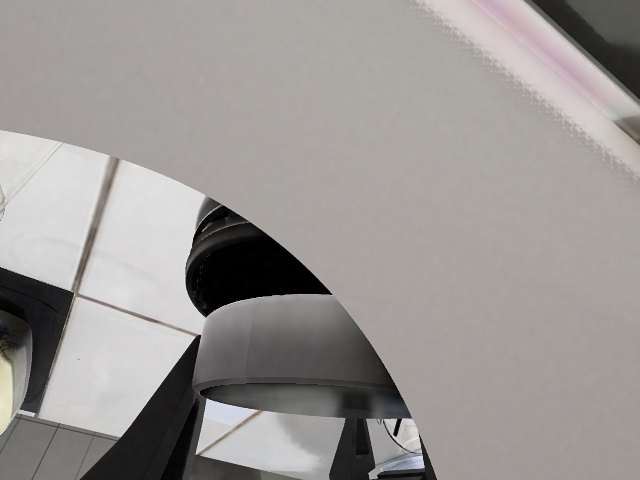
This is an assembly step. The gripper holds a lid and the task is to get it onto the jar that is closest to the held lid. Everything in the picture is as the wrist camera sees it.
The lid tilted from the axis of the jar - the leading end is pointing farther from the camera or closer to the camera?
closer
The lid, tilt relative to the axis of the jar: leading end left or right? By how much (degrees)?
1° left
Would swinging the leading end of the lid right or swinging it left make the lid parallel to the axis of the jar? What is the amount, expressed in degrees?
1° right
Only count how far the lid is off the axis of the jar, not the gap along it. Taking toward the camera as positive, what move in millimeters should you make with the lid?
-10.8 mm
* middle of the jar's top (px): [276, 299]
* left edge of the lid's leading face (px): [205, 327]
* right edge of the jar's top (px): [366, 308]
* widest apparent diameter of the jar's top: 184 px
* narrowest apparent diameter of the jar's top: 109 px
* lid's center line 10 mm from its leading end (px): [326, 376]
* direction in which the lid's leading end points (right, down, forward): [0.06, -0.88, 0.48]
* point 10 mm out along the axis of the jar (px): [271, 326]
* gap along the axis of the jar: 18.6 mm
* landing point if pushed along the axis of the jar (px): [330, 283]
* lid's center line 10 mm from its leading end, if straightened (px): [326, 373]
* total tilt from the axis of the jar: 16°
